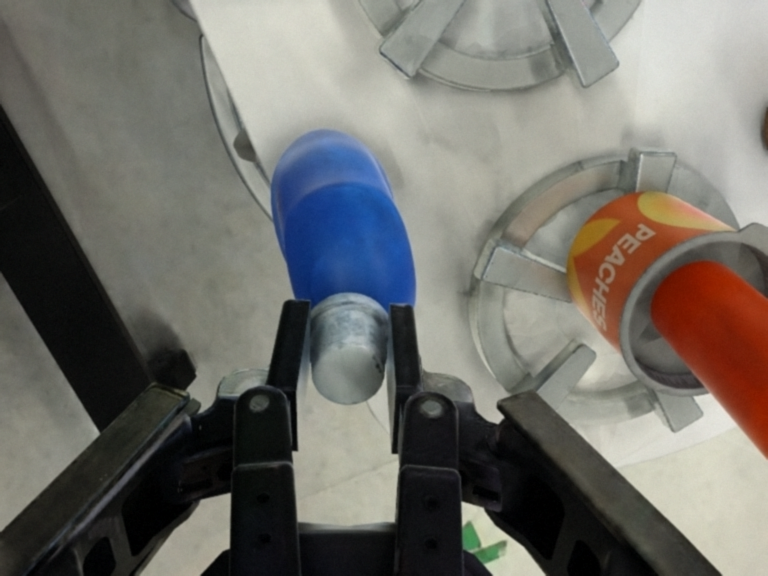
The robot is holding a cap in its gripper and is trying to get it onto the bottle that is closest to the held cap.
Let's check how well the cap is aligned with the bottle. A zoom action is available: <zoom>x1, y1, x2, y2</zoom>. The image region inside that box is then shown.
<zoom>280, 210, 440, 370</zoom>
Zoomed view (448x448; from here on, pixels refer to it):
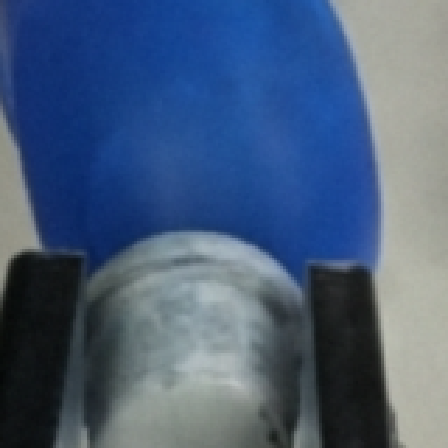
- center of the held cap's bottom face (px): (191, 339)
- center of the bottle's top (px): (225, 258)
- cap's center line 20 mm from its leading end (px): (191, 439)
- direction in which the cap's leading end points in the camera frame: [-0.04, -0.42, 0.91]
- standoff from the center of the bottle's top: 5 mm
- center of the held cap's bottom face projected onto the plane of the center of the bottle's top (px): (187, 321)

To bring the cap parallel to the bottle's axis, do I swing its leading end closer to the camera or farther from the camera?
farther

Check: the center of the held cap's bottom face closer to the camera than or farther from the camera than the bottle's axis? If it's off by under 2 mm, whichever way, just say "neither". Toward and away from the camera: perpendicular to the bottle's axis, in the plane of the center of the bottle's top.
farther

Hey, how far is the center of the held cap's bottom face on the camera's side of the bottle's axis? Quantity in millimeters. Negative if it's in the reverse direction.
-6

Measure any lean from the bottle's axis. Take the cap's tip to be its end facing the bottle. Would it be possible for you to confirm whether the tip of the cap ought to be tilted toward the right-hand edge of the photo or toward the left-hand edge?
It ought to be tilted toward the left-hand edge.

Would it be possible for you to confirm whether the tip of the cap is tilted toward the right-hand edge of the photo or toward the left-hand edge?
It is tilted toward the right-hand edge.
